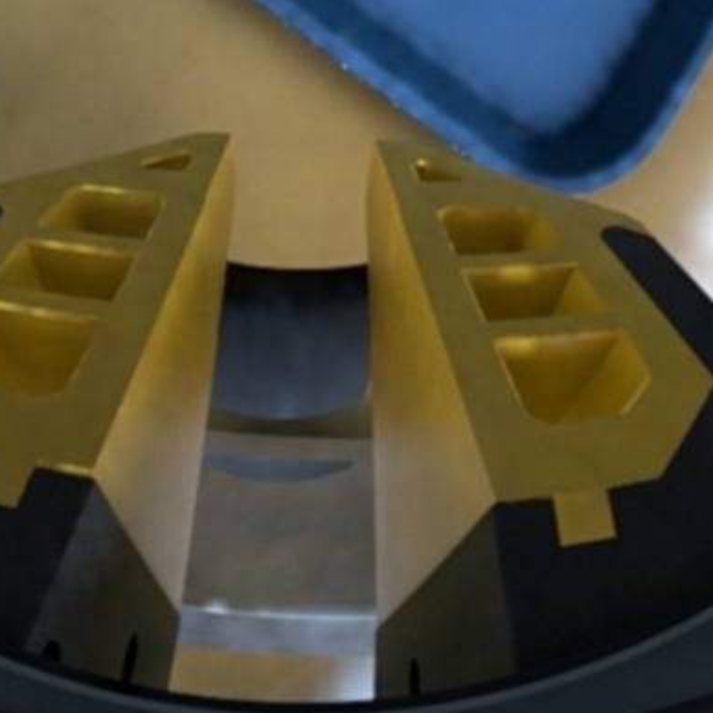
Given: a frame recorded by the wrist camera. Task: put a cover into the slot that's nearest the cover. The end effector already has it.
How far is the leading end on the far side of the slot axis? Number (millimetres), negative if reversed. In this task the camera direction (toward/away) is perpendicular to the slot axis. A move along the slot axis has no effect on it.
2.1

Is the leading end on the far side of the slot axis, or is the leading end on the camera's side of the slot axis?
far side

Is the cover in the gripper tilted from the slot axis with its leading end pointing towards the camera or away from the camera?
away
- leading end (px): (271, 405)
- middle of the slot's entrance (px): (269, 469)
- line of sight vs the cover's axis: 20°
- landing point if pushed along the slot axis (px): (268, 461)
